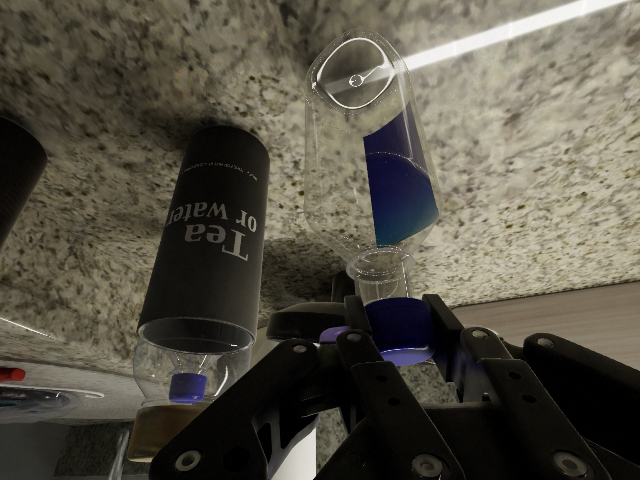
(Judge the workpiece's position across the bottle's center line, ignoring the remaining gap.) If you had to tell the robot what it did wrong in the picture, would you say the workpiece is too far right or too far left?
I'd say it's too far right.
